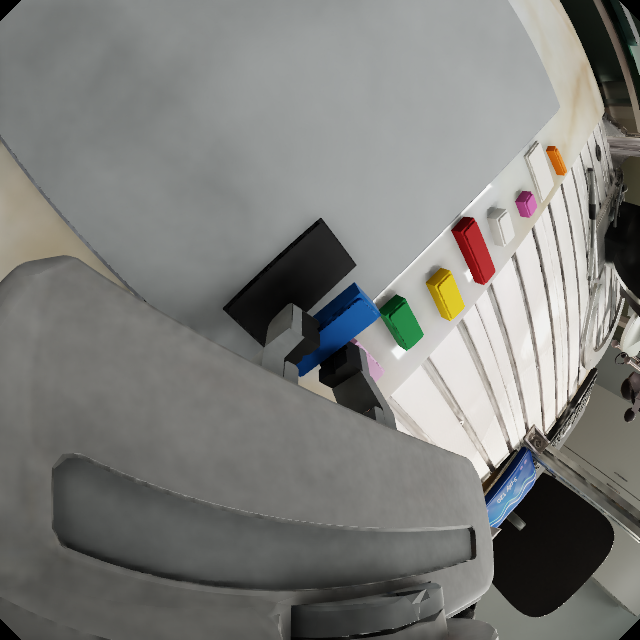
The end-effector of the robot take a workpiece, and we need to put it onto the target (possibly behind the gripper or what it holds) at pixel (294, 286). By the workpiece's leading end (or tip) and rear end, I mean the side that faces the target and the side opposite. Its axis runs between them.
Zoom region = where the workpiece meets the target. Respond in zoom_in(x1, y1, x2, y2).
zoom_in(170, 170, 500, 500)
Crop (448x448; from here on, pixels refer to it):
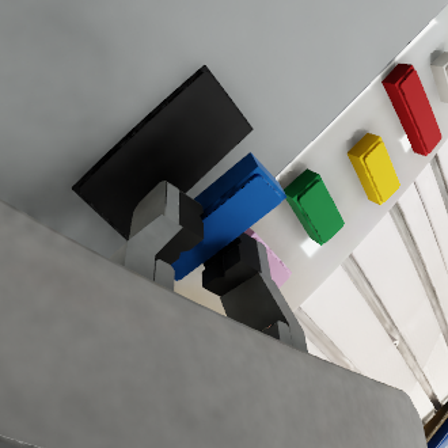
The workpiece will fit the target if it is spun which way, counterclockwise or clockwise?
clockwise
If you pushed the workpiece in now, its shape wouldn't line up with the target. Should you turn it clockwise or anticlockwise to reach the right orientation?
Turn it clockwise.
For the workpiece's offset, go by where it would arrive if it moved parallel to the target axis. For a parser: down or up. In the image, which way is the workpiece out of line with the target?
down
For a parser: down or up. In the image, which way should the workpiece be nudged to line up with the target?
up
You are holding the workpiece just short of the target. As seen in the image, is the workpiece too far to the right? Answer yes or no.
Yes
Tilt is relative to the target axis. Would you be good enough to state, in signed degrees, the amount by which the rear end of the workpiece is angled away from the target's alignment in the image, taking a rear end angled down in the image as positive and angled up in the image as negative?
+13°
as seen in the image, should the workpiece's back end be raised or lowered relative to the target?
it should be raised.
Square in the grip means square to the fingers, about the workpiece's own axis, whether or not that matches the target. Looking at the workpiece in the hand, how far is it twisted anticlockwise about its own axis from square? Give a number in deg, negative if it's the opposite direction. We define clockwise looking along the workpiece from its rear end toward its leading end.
-8
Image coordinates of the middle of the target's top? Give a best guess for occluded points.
(168, 157)
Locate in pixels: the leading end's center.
(209, 212)
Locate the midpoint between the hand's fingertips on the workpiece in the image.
(201, 221)
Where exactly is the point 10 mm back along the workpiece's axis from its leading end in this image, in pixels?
(214, 229)
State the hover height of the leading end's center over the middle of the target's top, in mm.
16.6 mm
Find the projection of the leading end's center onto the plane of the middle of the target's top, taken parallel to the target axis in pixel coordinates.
(192, 196)
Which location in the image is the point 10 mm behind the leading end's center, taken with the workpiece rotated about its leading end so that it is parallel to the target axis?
(221, 222)
